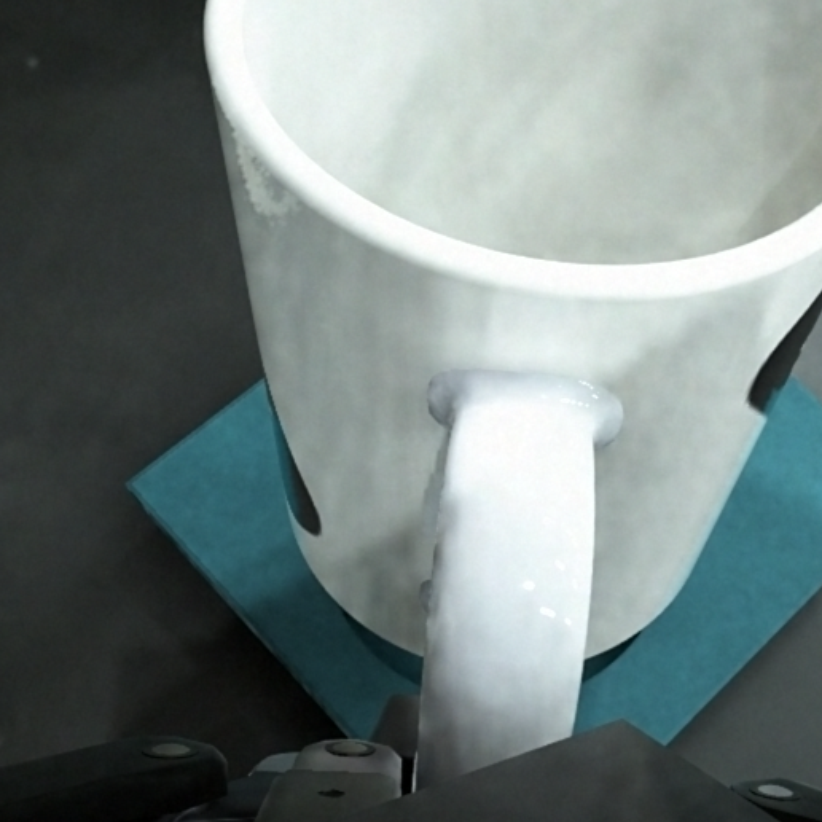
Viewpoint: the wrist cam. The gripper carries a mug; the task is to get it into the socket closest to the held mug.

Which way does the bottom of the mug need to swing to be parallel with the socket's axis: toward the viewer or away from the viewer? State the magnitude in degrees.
12 deg away
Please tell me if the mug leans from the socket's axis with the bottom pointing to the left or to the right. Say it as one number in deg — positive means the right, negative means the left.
-1
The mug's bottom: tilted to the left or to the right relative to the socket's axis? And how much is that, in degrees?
1 deg left
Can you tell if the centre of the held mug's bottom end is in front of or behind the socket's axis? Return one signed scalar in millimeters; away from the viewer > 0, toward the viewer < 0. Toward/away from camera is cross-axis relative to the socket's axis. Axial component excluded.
-7.1
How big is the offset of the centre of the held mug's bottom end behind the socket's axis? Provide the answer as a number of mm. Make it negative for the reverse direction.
-7.1
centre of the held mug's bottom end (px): (501, 478)
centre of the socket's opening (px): (498, 529)
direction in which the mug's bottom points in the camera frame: [-0.12, 0.53, 0.84]
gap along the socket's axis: 54.2 mm
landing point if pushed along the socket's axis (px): (493, 556)
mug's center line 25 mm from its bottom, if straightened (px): (506, 429)
